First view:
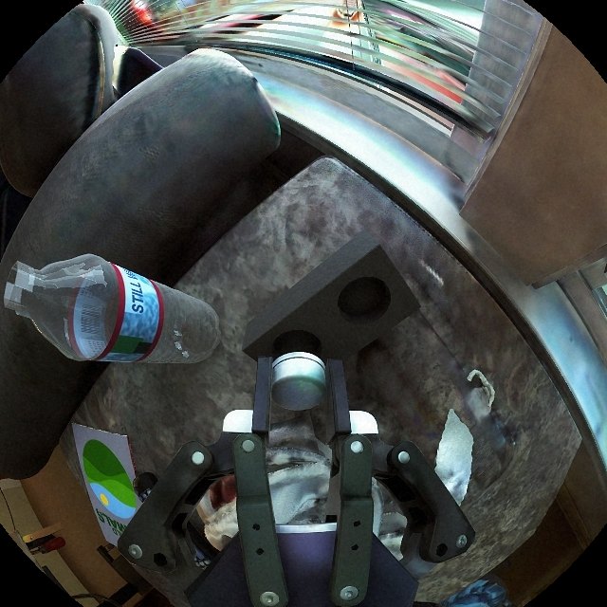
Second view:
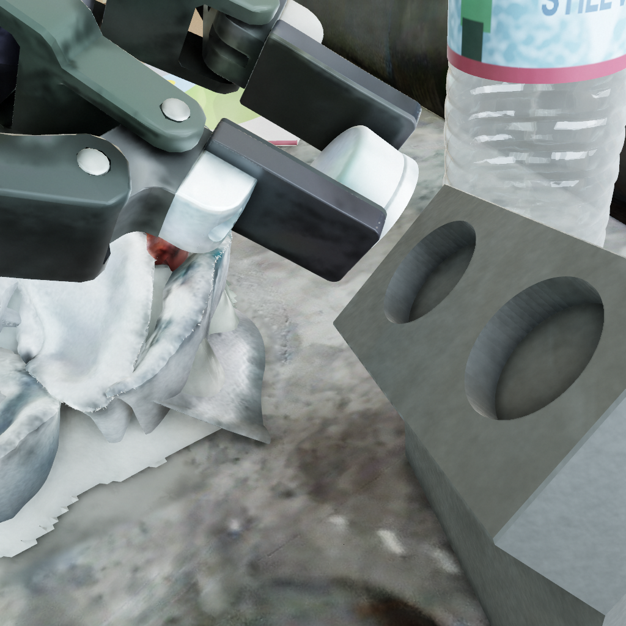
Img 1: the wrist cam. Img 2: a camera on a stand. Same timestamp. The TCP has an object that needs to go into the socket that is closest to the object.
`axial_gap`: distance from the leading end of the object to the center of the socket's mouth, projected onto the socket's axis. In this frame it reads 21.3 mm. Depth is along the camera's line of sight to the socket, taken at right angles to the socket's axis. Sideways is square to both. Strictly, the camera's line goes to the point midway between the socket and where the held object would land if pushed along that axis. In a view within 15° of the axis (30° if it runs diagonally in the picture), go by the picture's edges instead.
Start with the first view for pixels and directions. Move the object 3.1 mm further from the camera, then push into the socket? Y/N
Yes. It's already straight, so go ahead.
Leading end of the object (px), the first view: (297, 372)
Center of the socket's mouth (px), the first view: (297, 350)
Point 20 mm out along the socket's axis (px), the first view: (298, 374)
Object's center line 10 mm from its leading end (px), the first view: (298, 387)
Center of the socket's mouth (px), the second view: (427, 271)
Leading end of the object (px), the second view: (372, 211)
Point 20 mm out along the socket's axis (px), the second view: (367, 222)
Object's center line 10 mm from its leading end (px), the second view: (339, 185)
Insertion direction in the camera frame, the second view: [0.75, 0.54, 0.38]
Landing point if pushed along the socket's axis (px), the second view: (437, 265)
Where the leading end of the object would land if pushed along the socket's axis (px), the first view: (296, 346)
